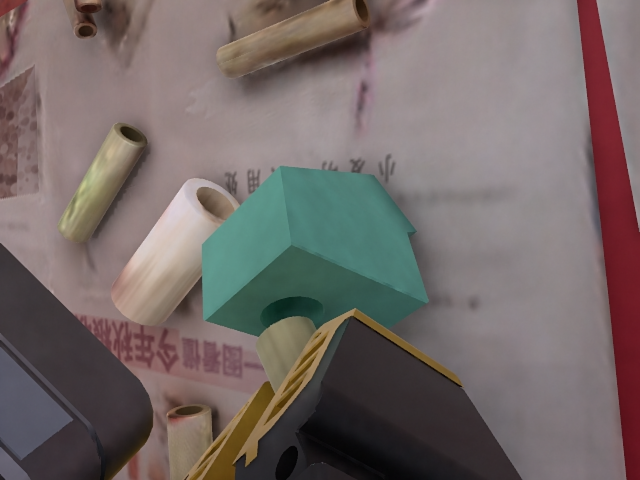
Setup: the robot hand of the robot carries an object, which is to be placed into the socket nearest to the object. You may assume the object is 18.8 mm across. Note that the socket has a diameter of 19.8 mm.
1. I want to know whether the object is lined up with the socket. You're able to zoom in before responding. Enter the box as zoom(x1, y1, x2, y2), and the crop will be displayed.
zoom(210, 260, 370, 420)
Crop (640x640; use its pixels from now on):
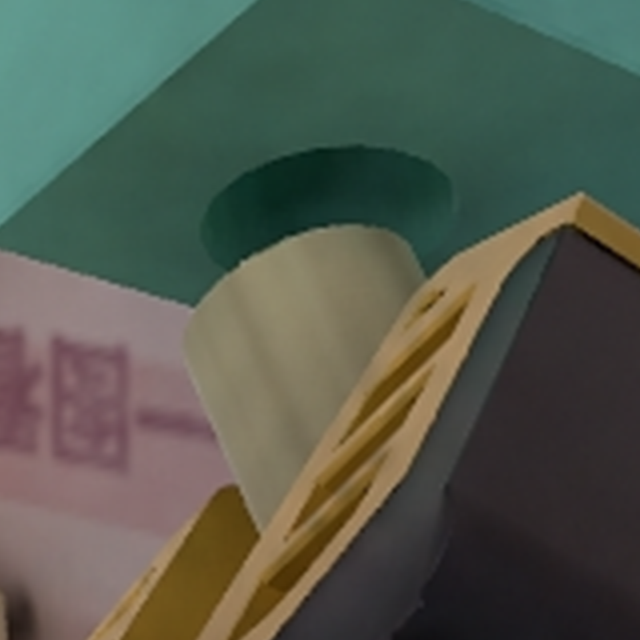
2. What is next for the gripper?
Tilt the object's tail end 16° to the left, pivoting on its leading end. Move the object 3.2 mm to the right and 0.6 mm nearer to the camera. Then push it straight in.
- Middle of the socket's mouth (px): (330, 220)
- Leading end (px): (298, 302)
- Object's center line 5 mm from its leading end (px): (323, 355)
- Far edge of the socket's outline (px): (338, 288)
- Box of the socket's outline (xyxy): [201, 146, 457, 289]
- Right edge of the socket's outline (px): (460, 203)
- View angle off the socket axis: 58°
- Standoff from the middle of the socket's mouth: 6.4 mm
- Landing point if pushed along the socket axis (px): (289, 231)
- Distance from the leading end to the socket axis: 3.3 mm
